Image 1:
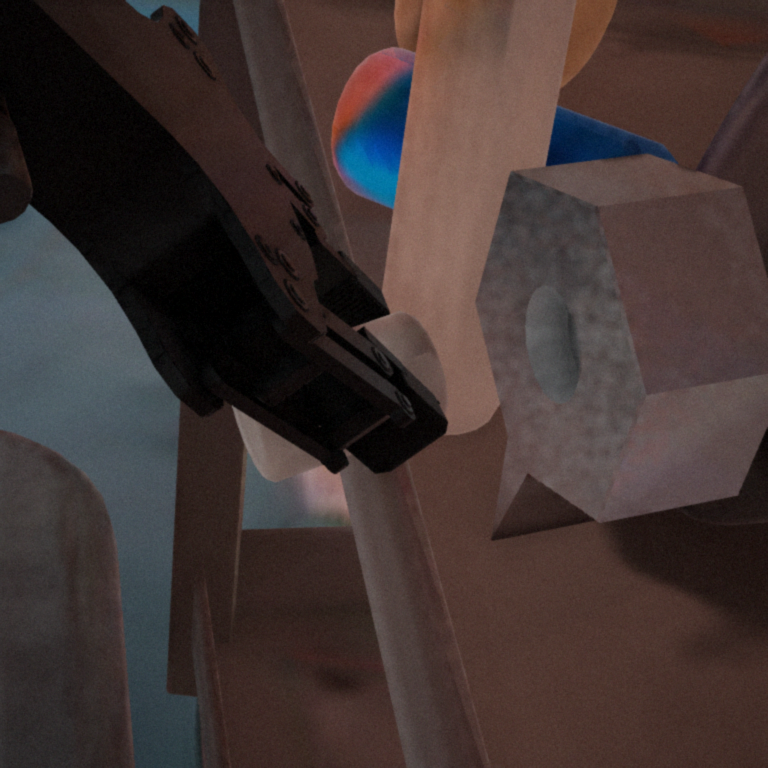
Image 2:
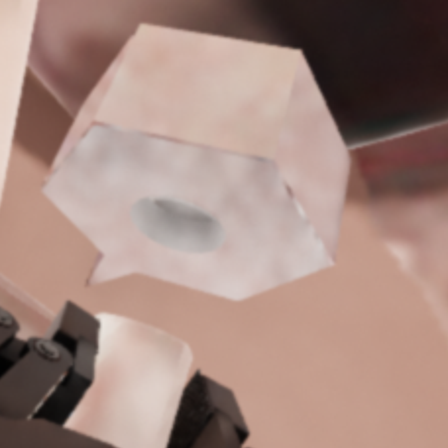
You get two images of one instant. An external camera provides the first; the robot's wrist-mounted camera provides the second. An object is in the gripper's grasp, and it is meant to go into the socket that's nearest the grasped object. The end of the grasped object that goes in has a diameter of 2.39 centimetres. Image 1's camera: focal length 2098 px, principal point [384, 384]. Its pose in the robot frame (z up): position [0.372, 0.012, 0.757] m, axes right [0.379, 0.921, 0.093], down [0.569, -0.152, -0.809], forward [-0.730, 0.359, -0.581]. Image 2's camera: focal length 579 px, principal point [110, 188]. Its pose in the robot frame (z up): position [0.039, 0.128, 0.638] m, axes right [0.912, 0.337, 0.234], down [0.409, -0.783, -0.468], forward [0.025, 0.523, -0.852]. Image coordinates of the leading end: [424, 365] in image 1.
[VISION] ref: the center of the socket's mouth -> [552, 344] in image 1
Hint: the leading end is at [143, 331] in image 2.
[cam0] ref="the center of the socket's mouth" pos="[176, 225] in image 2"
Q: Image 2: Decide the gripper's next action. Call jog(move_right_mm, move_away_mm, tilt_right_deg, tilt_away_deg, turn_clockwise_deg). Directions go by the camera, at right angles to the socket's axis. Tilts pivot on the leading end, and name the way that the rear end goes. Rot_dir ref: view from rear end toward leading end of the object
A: jog(-0.5, 0.3, 0, -11, 0)
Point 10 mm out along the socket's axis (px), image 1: [508, 351]
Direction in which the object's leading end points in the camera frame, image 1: [0.91, -0.32, 0.27]
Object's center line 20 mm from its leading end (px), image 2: [112, 421]
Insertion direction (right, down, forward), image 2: [0.34, -0.78, 0.52]
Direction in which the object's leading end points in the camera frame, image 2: [0.34, -0.87, 0.35]
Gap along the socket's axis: 29.2 mm
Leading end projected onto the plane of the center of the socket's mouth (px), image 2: [178, 225]
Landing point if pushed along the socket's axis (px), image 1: [553, 344]
